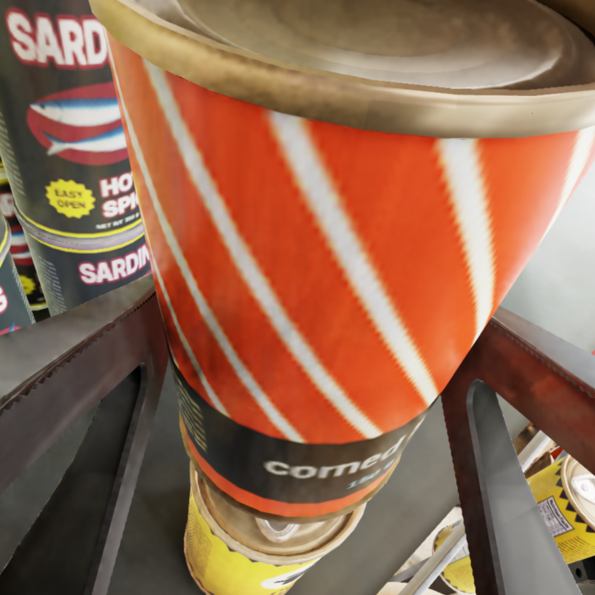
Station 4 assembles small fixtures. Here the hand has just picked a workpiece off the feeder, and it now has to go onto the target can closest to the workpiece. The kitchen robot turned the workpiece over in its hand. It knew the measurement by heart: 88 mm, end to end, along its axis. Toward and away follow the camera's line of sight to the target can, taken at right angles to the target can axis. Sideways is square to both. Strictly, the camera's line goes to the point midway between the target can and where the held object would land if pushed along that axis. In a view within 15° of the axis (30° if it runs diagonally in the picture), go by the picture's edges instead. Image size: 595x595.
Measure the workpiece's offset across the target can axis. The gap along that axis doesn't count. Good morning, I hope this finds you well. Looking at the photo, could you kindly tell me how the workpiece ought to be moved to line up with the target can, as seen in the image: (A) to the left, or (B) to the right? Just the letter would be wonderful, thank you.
B
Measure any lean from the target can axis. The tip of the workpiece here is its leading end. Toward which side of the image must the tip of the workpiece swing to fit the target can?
Left
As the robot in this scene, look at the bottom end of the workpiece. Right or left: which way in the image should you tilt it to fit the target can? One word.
left
